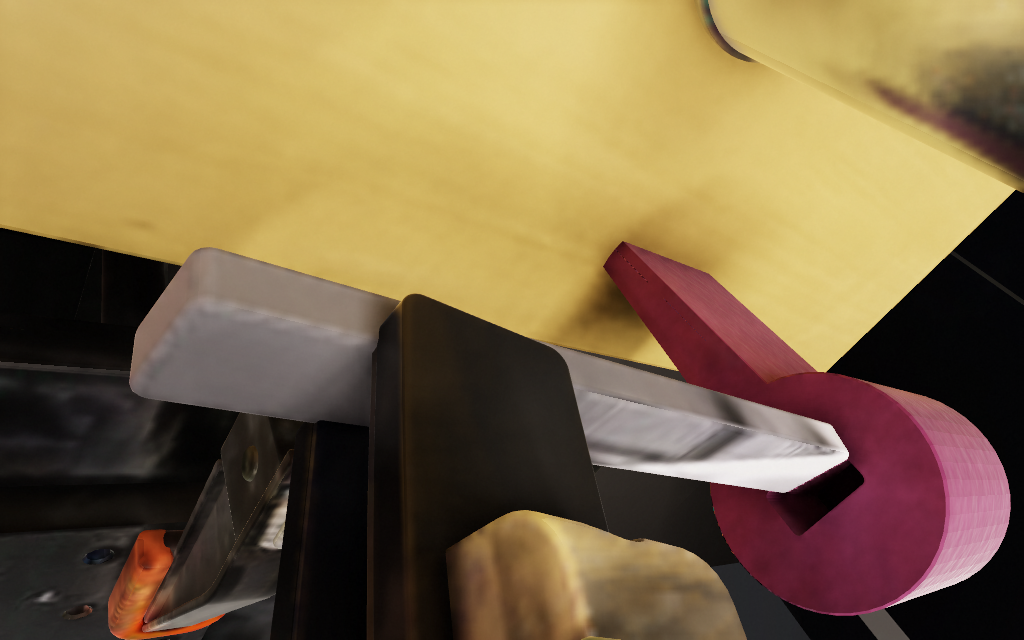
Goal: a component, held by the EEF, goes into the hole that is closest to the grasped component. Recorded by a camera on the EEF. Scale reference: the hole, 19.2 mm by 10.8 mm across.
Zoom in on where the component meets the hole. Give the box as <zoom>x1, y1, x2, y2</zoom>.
<zoom>620, 260, 990, 630</zoom>
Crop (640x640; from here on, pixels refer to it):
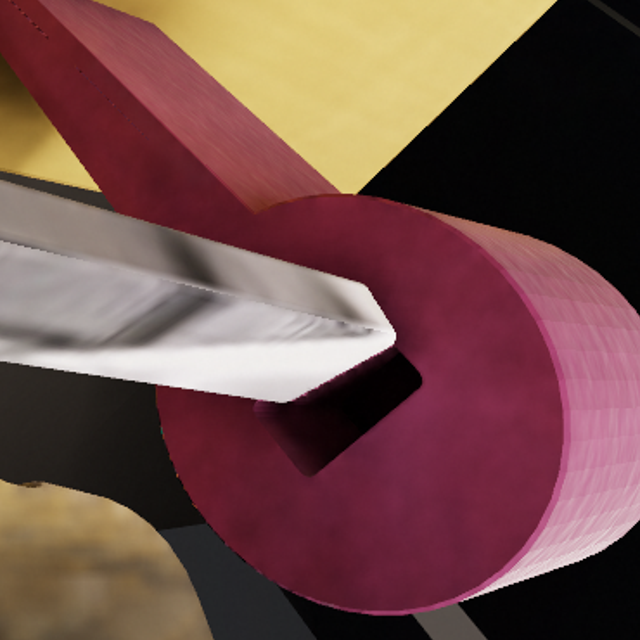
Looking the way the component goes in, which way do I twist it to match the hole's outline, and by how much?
Counterclockwise, 10°
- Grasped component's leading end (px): (330, 344)
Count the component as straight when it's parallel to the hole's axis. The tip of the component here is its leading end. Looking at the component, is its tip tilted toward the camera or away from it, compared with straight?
toward
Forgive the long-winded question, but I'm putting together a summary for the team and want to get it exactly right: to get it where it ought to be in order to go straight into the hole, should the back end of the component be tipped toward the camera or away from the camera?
Toward
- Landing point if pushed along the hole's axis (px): (339, 344)
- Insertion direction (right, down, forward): [0.74, 0.16, 0.65]
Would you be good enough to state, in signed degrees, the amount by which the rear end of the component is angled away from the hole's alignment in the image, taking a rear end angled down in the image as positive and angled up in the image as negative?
-5°
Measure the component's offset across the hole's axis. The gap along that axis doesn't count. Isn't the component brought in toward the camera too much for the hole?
Yes
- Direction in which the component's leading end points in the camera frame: [0.76, 0.24, 0.61]
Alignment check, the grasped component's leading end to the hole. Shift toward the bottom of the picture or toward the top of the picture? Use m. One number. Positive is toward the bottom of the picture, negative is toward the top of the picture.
0.0060
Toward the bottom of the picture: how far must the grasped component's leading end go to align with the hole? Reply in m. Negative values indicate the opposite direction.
0.0060
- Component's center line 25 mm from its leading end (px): (216, 318)
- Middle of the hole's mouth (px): (333, 395)
